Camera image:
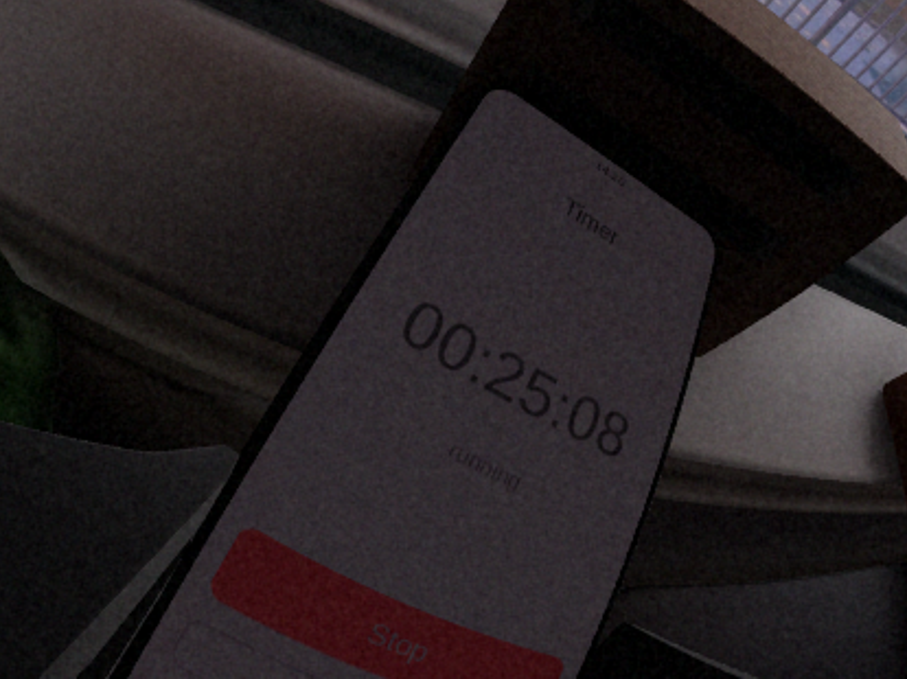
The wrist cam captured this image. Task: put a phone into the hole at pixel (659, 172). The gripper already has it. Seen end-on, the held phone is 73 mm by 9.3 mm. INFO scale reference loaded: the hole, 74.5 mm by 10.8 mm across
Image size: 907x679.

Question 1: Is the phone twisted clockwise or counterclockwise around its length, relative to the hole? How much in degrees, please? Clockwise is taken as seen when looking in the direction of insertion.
2.7 degrees clockwise
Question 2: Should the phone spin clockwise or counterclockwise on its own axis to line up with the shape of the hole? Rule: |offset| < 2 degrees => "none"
counterclockwise
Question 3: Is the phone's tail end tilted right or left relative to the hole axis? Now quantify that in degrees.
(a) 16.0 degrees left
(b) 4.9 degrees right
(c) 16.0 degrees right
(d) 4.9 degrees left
d
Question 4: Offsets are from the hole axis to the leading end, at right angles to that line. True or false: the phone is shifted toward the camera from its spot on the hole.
True
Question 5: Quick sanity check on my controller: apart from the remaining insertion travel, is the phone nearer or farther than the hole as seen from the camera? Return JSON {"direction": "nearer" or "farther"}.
{"direction": "nearer"}
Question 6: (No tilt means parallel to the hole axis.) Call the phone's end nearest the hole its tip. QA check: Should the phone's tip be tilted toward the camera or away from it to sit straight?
The tip should be tilted 9.5° away from the camera.
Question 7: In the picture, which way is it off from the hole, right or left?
left
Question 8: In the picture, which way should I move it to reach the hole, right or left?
right
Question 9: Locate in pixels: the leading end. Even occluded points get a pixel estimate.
[606, 164]
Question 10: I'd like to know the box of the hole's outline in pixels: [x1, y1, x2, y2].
[524, 75, 779, 255]
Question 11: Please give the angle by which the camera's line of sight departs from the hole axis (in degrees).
38.2
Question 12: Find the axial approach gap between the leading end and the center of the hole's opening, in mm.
3.7
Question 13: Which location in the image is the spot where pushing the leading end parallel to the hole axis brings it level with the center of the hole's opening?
[609, 155]
